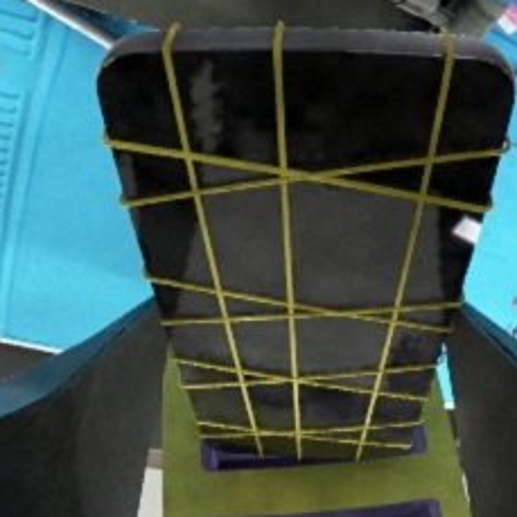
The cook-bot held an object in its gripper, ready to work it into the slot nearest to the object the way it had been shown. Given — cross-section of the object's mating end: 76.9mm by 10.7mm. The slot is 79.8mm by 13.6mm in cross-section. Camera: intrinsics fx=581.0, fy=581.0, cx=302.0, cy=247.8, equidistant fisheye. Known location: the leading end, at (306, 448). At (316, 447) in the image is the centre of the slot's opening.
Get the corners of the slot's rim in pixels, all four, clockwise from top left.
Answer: (211, 436), (412, 421), (418, 452), (212, 469)
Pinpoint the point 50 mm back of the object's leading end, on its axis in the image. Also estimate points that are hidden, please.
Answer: (306, 385)
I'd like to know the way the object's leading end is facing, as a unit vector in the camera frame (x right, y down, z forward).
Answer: [0.01, 0.68, 0.73]
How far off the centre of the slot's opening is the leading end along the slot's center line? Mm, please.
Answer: Can't tell exactly from this far: roughly 0 to 6 mm. A closer look would help.
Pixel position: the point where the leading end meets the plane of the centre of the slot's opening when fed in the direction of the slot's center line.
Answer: (305, 451)
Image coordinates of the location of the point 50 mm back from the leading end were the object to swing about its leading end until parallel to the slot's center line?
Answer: (318, 394)
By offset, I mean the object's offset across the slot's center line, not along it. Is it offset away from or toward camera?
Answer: Toward
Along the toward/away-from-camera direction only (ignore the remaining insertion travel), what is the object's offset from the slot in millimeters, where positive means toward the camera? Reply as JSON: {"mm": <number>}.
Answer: {"mm": 2.7}
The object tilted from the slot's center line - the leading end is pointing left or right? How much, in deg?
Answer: right, 5°
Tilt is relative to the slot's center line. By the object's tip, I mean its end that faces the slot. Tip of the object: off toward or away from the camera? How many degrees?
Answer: Toward, 2°
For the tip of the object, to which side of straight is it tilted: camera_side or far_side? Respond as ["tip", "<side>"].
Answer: ["tip", "camera_side"]
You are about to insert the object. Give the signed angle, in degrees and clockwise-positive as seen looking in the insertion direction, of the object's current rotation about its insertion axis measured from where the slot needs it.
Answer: +9°
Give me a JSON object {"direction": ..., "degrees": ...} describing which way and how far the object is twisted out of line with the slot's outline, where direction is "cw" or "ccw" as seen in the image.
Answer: {"direction": "cw", "degrees": 9}
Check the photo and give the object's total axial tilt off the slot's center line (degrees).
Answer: 5°
